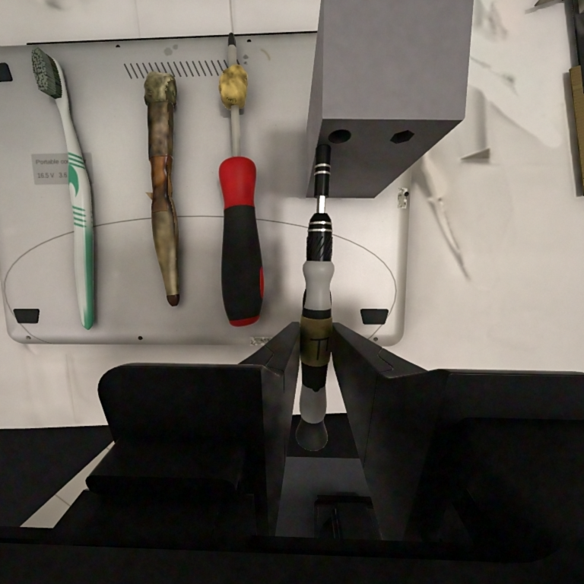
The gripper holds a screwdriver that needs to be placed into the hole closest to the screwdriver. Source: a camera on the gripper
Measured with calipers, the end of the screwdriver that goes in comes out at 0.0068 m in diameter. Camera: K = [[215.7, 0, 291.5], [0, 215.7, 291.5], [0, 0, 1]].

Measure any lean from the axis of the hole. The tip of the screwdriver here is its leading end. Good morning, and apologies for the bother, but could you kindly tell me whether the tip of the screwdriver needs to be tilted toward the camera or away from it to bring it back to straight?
Away
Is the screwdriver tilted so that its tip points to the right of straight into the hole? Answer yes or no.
yes
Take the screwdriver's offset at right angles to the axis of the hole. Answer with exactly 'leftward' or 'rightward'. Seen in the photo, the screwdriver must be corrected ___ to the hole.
rightward
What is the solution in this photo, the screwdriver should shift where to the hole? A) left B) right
B
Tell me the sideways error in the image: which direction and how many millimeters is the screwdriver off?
Left, 6.4 mm
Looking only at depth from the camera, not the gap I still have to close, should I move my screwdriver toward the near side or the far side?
Toward the near side.
